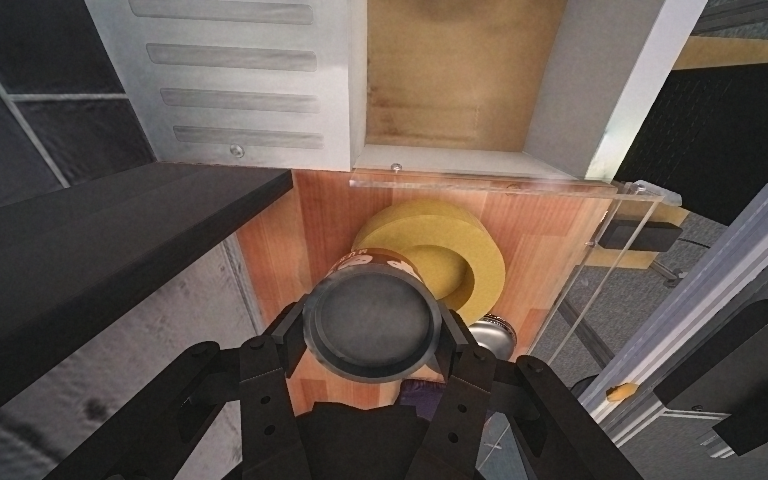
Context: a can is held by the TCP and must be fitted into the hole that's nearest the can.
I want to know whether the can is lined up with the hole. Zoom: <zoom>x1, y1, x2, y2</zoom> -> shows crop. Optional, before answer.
<zoom>260, 130, 580, 450</zoom>
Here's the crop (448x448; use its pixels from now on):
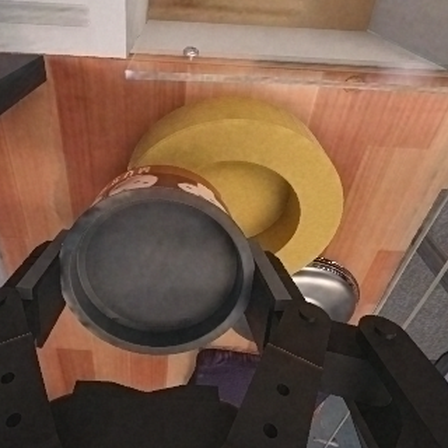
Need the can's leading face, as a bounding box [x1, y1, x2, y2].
[88, 164, 232, 292]
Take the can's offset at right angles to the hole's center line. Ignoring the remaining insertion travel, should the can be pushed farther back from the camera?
Yes.
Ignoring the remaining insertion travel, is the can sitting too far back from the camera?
No.
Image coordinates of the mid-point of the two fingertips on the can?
x=158, y=252
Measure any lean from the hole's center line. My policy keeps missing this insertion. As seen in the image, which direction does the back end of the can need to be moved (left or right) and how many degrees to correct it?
Left, 2.0 degrees
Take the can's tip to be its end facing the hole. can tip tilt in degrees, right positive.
-2.0
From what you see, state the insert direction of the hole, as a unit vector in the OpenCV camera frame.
[0.04, -0.52, 0.86]
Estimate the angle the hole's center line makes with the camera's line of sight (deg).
42.2°
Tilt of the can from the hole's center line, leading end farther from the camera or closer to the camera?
farther
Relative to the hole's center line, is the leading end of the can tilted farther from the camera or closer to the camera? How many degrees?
farther, 13.7°
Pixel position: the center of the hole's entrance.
x=228, y=219
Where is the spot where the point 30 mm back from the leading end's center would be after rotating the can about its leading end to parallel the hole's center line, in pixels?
x=154, y=292
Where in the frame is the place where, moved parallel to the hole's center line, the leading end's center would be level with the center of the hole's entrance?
x=162, y=208
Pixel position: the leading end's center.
x=160, y=232
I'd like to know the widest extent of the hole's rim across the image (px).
142 px
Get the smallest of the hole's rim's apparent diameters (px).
107 px
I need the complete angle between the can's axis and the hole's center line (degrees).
13.9°
